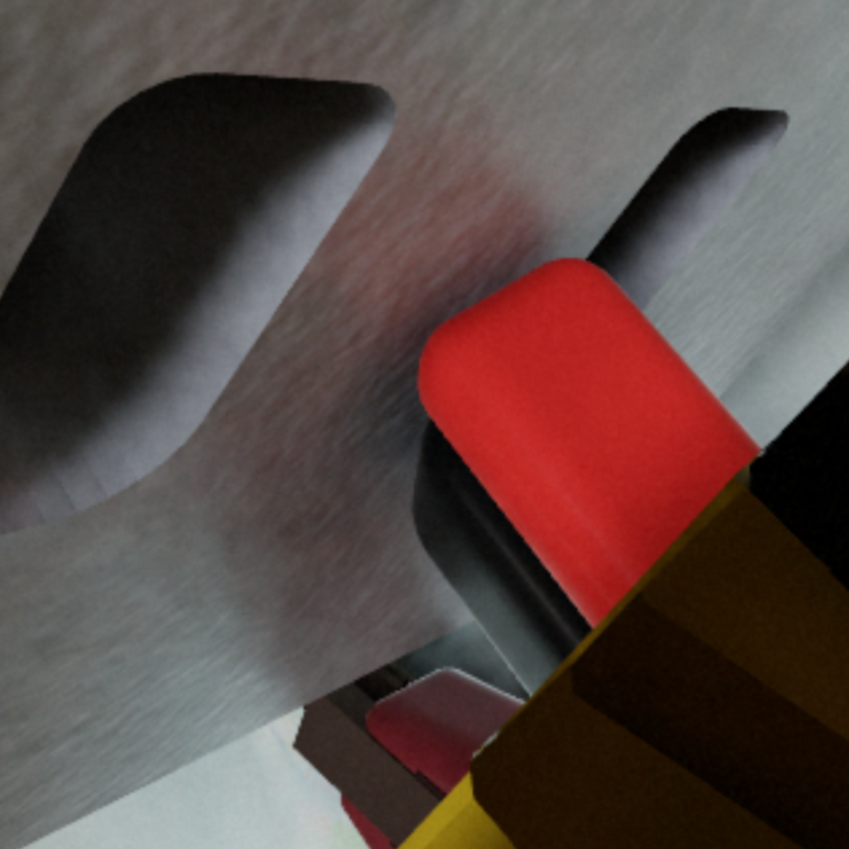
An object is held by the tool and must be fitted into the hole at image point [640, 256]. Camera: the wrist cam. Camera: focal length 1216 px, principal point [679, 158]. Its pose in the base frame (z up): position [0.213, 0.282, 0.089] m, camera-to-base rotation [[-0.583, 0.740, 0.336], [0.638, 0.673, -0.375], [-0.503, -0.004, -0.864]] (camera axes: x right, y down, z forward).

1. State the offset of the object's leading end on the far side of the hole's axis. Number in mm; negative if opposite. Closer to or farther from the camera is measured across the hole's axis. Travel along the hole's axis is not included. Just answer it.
-3.9
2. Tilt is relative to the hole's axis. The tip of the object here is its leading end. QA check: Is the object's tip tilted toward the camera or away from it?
The tip is tilted 2° toward the camera.
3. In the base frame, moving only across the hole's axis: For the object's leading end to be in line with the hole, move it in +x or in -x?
-x
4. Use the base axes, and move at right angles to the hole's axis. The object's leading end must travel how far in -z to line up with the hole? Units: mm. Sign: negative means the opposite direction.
8.6
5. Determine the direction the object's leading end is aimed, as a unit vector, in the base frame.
[-0.01, -1.00, 0.03]
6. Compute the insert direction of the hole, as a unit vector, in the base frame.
[0.00, -1.00, 0.00]
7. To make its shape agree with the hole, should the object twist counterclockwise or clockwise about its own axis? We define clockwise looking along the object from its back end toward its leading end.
clockwise
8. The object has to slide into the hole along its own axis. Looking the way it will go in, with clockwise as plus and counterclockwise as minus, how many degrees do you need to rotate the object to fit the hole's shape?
+32°
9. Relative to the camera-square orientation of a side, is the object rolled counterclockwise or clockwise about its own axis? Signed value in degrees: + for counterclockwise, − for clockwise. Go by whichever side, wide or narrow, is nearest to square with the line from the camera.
-22
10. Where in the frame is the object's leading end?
[474, 375]
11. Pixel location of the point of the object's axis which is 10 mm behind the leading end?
[601, 535]
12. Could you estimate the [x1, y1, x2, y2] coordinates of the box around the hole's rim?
[502, 108, 787, 392]
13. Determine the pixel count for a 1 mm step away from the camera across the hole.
6.5
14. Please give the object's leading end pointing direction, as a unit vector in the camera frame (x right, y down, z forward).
[-0.65, -0.68, 0.35]
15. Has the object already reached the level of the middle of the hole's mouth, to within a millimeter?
yes
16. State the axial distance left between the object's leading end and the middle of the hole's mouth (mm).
0.5
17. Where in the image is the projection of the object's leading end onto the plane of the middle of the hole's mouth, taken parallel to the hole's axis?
[467, 367]
